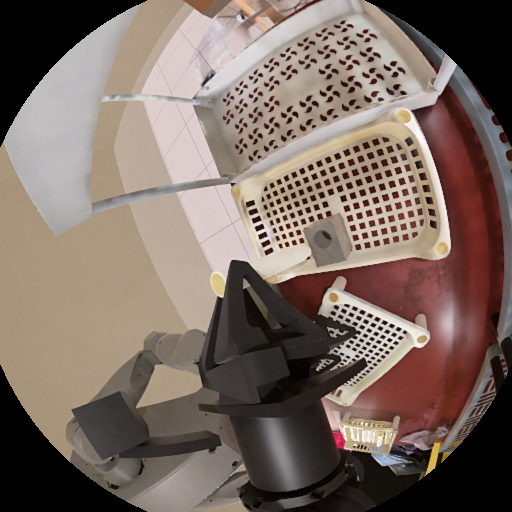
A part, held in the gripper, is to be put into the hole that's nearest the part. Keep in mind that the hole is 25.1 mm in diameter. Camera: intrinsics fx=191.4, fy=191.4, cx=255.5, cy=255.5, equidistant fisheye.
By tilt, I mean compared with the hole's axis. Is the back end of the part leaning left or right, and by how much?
Left, 5°
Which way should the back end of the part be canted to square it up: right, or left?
It should be canted right.
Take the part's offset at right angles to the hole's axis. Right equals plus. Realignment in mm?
15 mm
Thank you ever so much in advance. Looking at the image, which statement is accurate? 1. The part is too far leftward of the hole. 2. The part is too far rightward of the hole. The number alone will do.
1
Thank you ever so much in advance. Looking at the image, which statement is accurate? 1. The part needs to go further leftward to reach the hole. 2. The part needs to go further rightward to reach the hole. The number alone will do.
2
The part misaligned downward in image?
Yes
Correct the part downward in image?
No
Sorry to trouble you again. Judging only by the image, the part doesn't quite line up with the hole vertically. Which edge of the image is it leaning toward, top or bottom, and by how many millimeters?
Bottom, 15 mm
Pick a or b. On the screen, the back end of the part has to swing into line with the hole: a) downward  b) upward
a
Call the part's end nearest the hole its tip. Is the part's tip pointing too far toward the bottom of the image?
Yes
